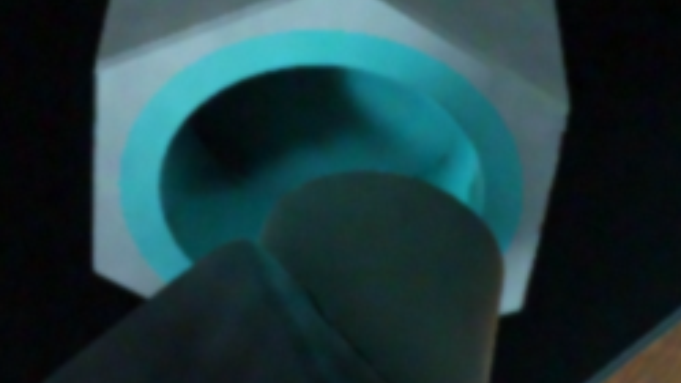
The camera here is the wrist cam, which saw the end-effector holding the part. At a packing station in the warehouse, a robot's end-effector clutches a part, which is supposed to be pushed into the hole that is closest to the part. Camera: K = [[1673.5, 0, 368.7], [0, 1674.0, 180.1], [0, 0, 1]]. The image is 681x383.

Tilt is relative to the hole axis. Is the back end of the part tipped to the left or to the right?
left

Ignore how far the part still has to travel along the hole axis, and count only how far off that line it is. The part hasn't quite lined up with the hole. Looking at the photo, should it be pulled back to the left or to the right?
It should be pulled back to the left.

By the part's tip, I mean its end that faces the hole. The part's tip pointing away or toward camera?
toward

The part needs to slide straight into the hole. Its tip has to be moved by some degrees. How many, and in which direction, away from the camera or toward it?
4 degrees, away from the camera.

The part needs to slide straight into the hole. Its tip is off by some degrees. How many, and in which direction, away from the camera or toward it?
4 degrees, toward the camera.
